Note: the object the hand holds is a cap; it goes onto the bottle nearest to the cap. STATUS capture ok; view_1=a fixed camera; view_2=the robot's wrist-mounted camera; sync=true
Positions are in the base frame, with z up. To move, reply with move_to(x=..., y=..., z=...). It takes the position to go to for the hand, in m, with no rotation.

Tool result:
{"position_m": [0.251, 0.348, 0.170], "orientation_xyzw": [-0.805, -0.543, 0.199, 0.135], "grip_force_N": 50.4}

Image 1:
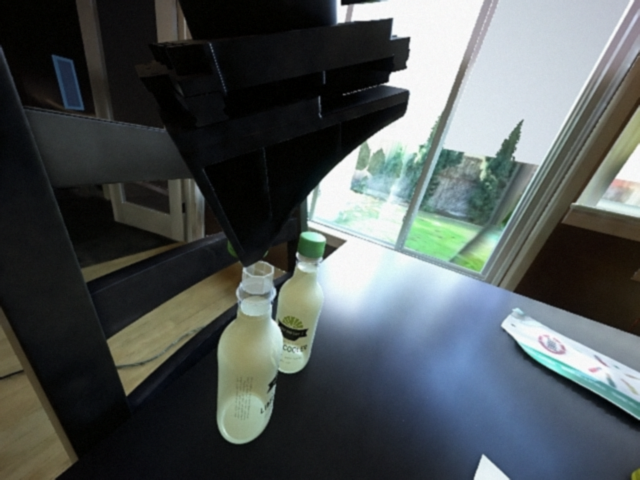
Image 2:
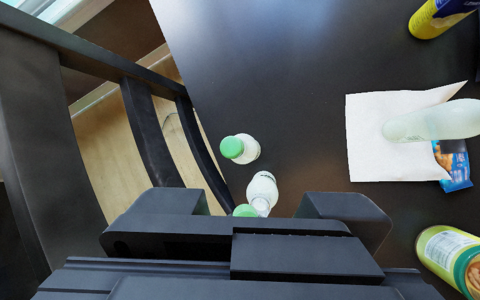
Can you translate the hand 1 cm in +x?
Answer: move_to(x=0.261, y=0.348, z=0.170)
